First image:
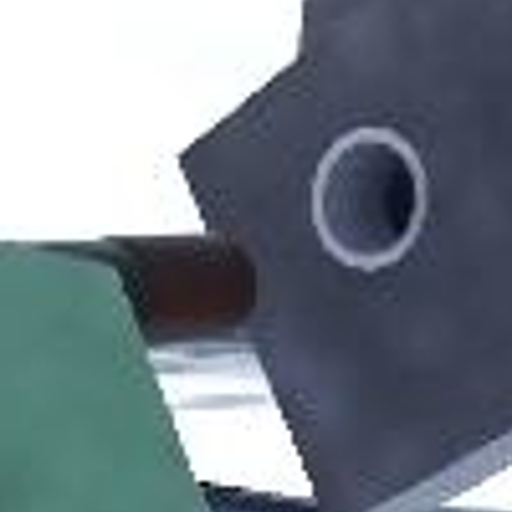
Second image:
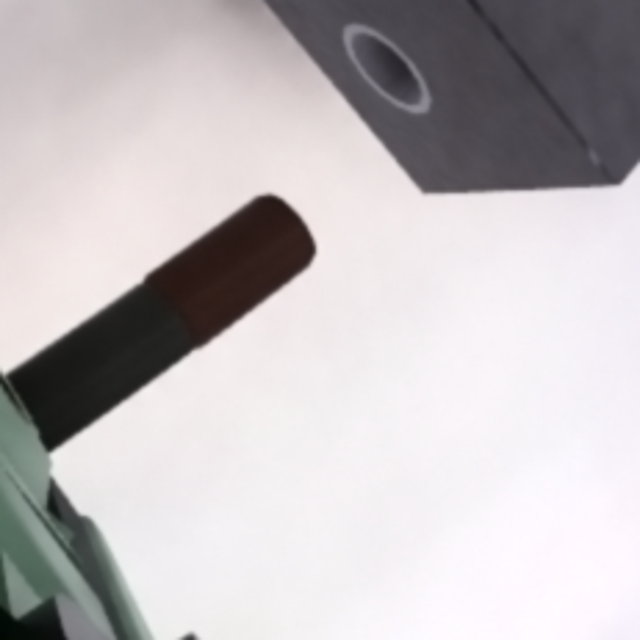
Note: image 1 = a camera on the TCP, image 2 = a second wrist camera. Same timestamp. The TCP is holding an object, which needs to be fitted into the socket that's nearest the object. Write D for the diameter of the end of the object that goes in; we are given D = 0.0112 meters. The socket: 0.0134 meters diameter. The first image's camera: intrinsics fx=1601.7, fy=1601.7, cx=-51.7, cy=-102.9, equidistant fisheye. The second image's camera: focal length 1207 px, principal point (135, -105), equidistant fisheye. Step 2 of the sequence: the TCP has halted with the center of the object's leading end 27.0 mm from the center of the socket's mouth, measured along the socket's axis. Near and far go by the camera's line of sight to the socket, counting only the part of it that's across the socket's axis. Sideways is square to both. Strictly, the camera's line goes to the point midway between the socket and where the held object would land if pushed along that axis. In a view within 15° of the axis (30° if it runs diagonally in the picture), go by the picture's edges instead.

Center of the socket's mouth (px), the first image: (368, 198)
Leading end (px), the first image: (215, 285)
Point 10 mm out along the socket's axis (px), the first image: (315, 196)
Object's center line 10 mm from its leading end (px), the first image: (162, 290)
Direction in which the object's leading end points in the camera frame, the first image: [0.65, 0.15, 0.74]
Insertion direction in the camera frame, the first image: [0.77, 0.16, 0.62]
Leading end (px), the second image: (291, 225)
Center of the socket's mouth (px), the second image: (386, 69)
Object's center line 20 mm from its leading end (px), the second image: (166, 316)
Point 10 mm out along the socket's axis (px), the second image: (337, 116)
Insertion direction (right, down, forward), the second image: [0.74, -0.59, 0.33]
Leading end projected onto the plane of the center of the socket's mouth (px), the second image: (433, 86)
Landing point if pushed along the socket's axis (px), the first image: (370, 282)
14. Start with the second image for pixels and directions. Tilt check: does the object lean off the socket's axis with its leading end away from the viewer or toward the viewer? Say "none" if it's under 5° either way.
Away
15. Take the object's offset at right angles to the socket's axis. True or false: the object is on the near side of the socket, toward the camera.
True
